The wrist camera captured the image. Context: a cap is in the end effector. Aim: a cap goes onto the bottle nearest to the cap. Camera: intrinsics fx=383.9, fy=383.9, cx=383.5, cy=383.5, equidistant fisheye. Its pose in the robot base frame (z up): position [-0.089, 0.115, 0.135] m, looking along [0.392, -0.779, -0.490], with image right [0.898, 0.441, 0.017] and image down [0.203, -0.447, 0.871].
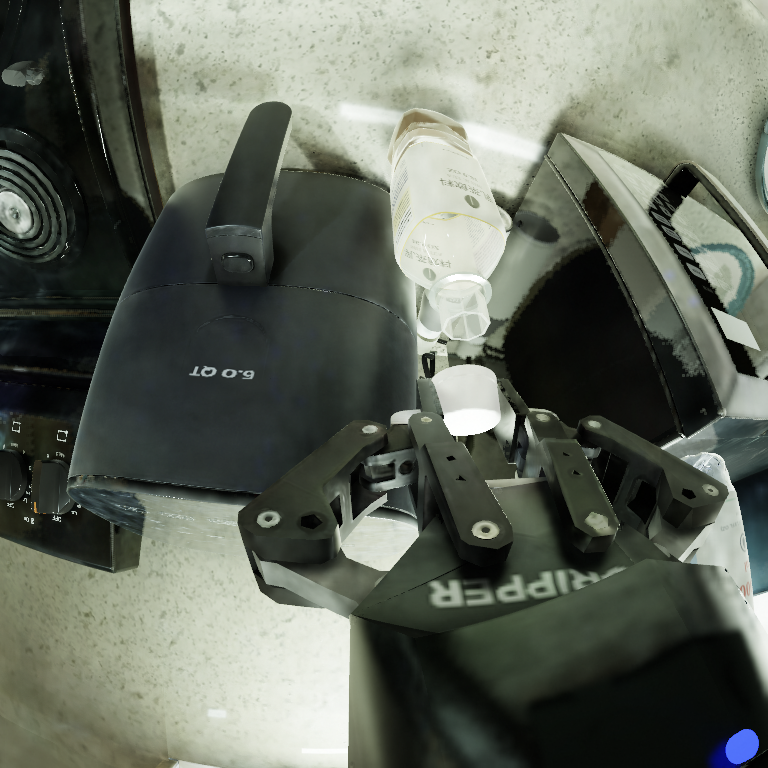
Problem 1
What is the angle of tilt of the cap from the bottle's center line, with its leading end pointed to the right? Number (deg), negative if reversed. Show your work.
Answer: Leading end at [463, 382]
10 mm back along its center line: [465, 402]
If it were straight, that would be at [466, 402]
The difference has a component of 0.5 px to the left
At about 2.34 px/mm, that's 0.5 / 2.34 = 0.2 mm
Its rear end leans asin(0.2 / 10) = 1° that way, so its leading end points to the right
Final answer: 1
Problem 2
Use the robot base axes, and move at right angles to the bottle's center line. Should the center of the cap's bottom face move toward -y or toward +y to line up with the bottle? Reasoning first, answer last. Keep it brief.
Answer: Move to the right ≈ 5.1 mm, along [0.75, 0.66, 0.00]
Move away from the viewer ≈ 1.8 mm, along [0.66, -0.75, 0.00]
y: 5.1 × 0.66 + 1.8 × -0.75 = 2.0 mm
Final answer: +y
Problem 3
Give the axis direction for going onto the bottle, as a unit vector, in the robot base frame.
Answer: [0.00, 0.00, -1.00]
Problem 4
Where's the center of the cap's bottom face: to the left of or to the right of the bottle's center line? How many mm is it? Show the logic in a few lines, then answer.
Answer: Leading end at [463, 382], bottle at [466, 326]
Gap along the axis ≈ 30.8 mm
Pushed straight on, it lands at [455, 326]
Its miss has a component of 10.6 px to the left
Scale that way ≈ 2.06 px/mm
Offset = 10.6 / 2.06 = 5.1 mm
Final answer: left, 5.1 mm
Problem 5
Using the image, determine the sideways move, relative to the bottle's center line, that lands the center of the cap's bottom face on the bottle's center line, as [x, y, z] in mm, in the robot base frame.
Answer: [5.0, 2.1, 0.0]
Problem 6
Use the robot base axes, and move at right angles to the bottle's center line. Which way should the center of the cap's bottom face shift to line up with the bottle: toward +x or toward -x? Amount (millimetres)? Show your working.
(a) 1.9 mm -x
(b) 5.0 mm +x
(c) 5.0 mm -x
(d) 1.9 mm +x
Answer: Move to the right ≈ 5.1 mm, along [0.75, 0.66, 0.00]
Move away from the viewer ≈ 1.8 mm, along [0.66, -0.75, 0.00]
x: 5.1 × 0.75 + 1.8 × 0.66 = 5.0 mm
Final answer: b
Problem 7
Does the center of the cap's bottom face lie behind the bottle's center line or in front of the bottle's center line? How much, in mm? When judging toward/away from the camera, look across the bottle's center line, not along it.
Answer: in front, 1.8 mm
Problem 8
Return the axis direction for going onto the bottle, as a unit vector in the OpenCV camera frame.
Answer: [-0.02, -0.87, 0.49]
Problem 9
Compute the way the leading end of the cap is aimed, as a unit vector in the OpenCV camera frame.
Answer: [0.01, -0.87, 0.50]
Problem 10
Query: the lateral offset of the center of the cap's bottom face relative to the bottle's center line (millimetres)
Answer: 5.4 mm
